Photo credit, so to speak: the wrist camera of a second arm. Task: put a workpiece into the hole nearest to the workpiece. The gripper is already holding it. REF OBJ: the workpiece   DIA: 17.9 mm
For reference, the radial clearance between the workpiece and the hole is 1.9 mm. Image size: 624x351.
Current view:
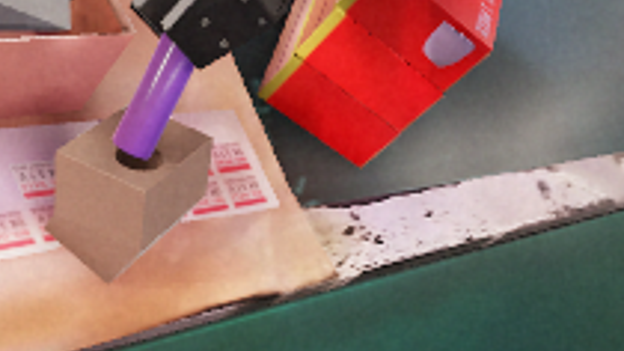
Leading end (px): [130, 150]
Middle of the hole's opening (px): [139, 157]
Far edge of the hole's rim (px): [140, 144]
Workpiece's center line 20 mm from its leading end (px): [149, 111]
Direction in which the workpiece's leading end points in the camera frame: [-0.50, 0.85, 0.19]
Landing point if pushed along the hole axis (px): [129, 160]
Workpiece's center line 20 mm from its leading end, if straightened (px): [133, 112]
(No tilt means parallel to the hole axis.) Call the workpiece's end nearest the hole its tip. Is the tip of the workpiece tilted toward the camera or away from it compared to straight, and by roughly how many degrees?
Toward the camera, 22°
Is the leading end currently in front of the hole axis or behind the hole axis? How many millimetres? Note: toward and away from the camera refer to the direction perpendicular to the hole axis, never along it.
Hard to tell from this view: probably between 11.0 mm in front and 0.0 mm. I'd look again from closer, or from another side.
